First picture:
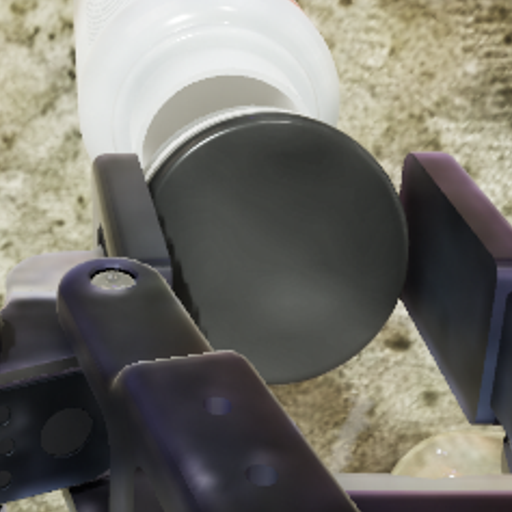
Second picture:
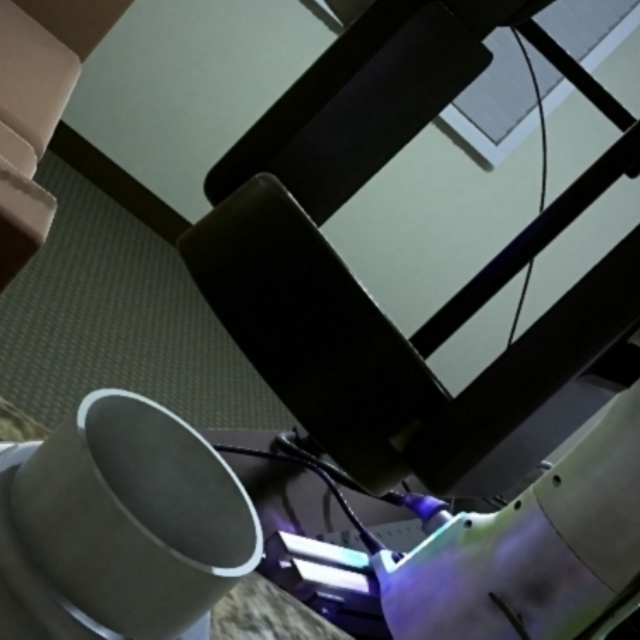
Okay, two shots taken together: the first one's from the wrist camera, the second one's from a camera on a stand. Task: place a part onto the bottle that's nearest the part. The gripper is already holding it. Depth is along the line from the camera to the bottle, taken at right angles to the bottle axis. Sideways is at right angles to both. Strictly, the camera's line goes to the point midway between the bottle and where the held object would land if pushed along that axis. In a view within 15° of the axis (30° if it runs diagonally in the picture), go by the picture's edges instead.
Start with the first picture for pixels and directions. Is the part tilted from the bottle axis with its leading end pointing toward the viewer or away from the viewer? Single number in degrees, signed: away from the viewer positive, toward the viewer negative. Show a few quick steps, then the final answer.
Leading end at (253, 233)
10 mm back along its center line: (266, 246)
If it were straight, that would be at (264, 262)
The difference has a component of 13.9 px toward the viewer
At about 6.11 px/mm, that's 13.9 / 6.11 = 2.3 mm
Its back end leans asin(2.3 / 10) = 13° that way, so its leading end points away from the viewer
So: 13
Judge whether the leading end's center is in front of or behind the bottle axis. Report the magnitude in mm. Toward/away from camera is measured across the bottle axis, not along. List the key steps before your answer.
The first picture: leading end at (253, 233), bottle at (225, 155)
The second picture: leading end at (277, 367), bottle at (173, 477)
Let g be the gap along the axis, d the offset away from the first picture's camera, and s the offset to the right in the first picture
s ≈ -0.2 mm
In the first picture it looks 12.8 mm out along the axis: 0.39 g + 0.92 d = 12.8
In the second picture it looks 18.3 mm out along the axis: 0.89 g - 0.45 d - 0.03 s = 18.3
Solving: g = 22.7 mm, d = 4.3 mm
So: 4.3 mm behind
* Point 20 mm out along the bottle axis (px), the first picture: (243, 202)
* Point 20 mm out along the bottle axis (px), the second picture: (274, 376)
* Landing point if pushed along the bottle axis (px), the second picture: (160, 485)
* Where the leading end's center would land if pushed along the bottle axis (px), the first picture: (232, 176)
